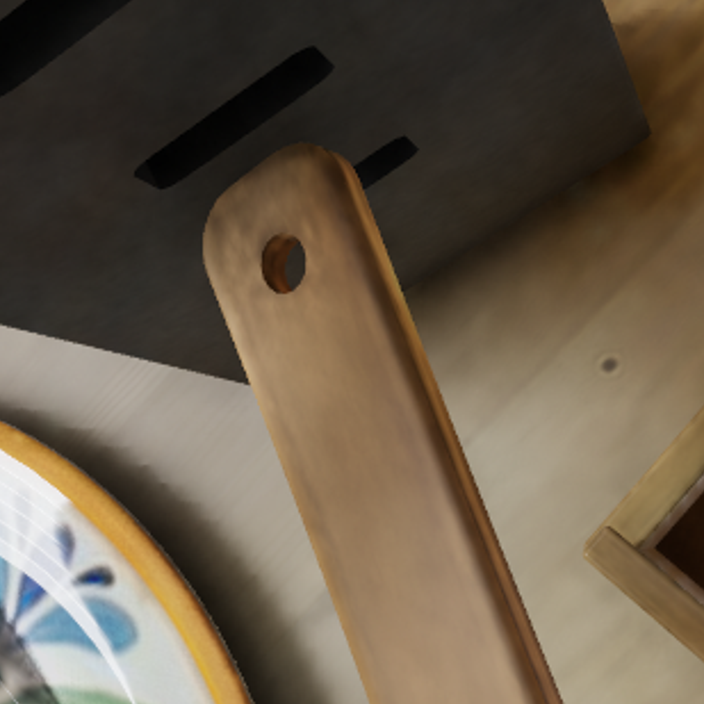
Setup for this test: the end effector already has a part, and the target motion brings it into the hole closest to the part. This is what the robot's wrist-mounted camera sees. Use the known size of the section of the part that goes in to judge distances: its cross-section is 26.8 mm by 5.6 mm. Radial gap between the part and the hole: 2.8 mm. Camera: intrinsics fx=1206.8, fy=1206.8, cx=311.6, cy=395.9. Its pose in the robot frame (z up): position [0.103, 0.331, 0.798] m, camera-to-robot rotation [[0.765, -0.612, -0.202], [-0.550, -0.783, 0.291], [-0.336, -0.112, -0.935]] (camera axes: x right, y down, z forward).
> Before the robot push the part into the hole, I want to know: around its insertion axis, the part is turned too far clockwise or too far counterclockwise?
Too far counterclockwise

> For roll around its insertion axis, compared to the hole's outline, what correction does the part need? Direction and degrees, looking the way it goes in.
Clockwise 15°

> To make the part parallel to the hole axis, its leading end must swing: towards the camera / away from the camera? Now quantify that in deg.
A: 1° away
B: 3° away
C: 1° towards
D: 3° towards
D

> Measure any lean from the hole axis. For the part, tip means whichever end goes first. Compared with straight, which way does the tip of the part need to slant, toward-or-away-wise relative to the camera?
Toward the camera

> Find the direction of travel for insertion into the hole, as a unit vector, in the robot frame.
[0.13, 0.99, 0.00]

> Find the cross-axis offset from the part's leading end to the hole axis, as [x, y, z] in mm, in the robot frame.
[0.4, 0.0, 0.7]

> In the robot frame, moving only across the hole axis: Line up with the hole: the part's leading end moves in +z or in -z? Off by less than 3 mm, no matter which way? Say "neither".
neither

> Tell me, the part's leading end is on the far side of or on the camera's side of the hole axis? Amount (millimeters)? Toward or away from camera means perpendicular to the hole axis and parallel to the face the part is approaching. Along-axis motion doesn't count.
0.8 mm to the far side

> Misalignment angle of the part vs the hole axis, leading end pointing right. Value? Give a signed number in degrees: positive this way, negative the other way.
6

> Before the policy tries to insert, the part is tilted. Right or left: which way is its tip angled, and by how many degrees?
Right, 6 degrees

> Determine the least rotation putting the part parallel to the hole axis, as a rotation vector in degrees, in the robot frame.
[4, -1, 6]
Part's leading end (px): (260, 176)
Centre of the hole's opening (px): (233, 121)
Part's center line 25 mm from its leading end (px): (318, 327)
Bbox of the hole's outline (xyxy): [127, 41, 338, 192]
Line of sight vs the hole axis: 62°
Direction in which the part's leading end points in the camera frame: [-0.33, -0.89, 0.31]
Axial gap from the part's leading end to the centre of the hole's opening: 9.3 mm
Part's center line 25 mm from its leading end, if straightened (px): (338, 321)
